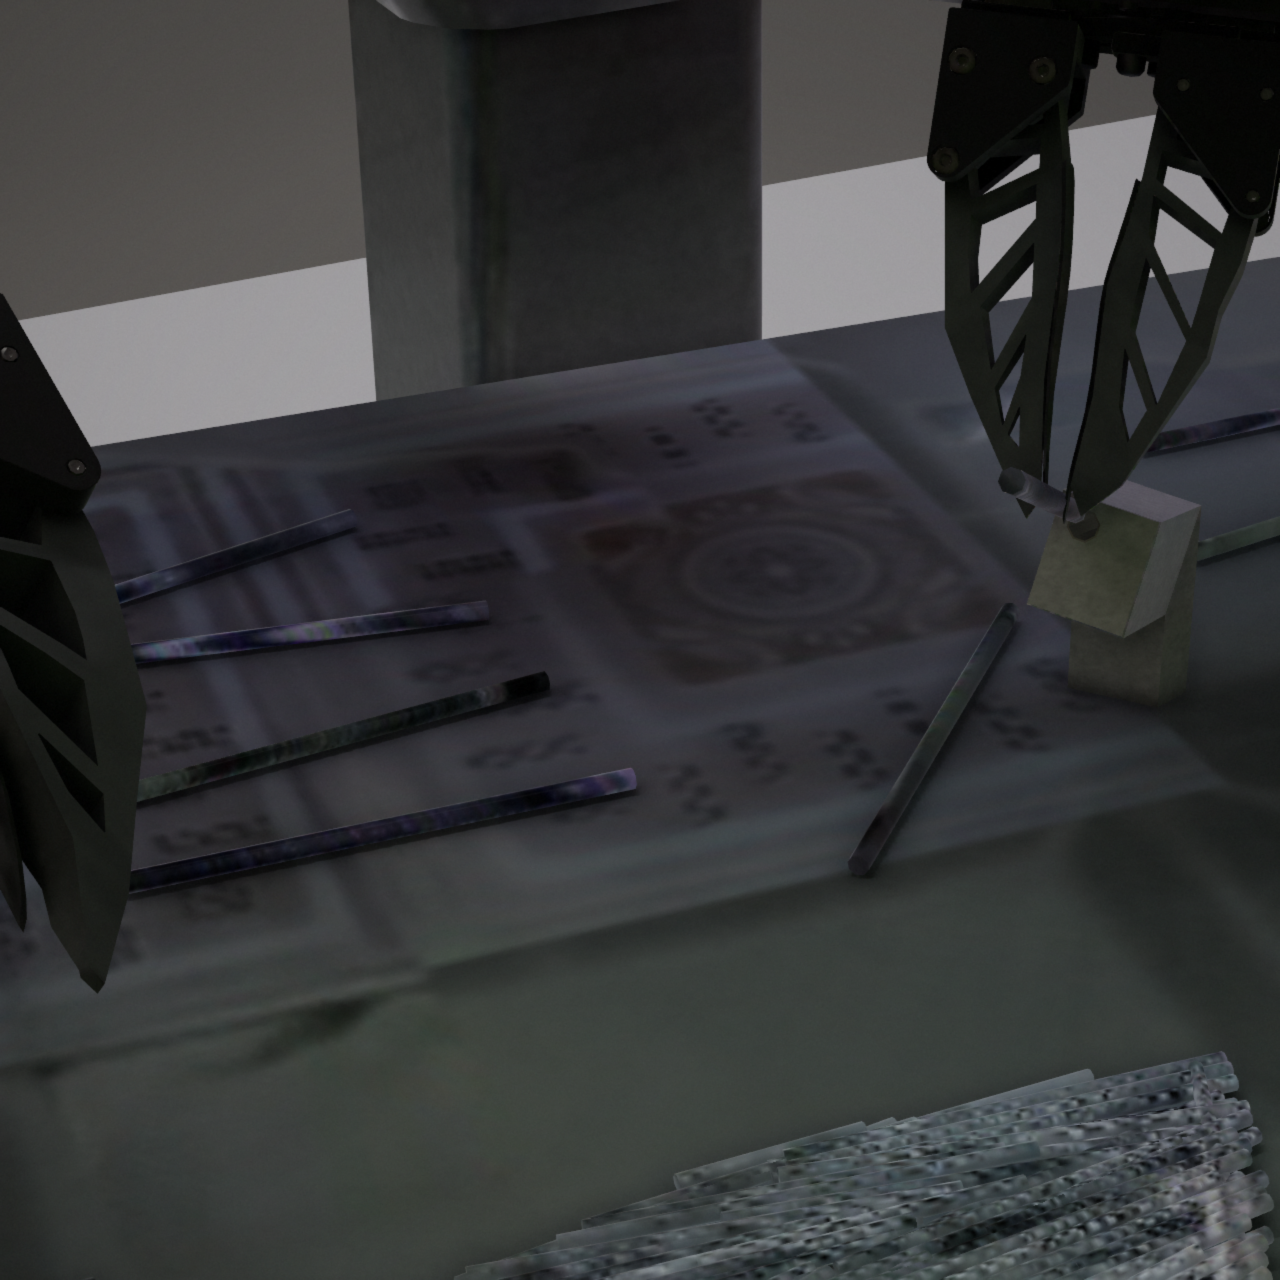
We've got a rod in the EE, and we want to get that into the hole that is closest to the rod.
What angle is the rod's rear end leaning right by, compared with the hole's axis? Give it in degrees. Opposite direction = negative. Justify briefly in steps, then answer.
Leading end at (1074, 511)
50 mm back along its center line: (1049, 499)
If it were straight, that would be at (1015, 533)
The difference has a component of 33.0 px right
At about 5.08 px/mm, that's 33.0 / 5.08 = 6.5 mm
Its rear end leans asin(6.5 / 50) = 7° that way, so its leading end points left
Answer: 7
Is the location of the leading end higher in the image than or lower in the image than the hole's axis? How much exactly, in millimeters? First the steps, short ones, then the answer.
Leading end at (1074, 511), hole at (1083, 525)
Gap along the axis ≈ 2.6 mm
Pushed straight in, it lands at (1077, 510)
Its miss has a component of 14.5 px toward the top of the picture
Scale that way ≈ 4.76 px/mm
Offset = 14.5 / 4.76 = 3.0 mm
Answer: higher, 3.0 mm
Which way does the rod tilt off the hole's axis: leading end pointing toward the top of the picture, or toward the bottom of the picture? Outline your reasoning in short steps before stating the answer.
Leading end at (1074, 511)
50 mm back along its center line: (1049, 499)
If it were straight, that would be at (1015, 533)
The difference has a component of 34.6 px toward the top of the picture
At about 5.17 px/mm, that's 34.6 / 5.17 = 6.7 mm
Its rear end leans asin(6.7 / 50) = 8° that way, so its leading end points toward the bottom of the picture
Answer: down
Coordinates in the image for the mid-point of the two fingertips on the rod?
(1054, 506)
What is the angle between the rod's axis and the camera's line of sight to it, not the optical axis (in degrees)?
6 degrees
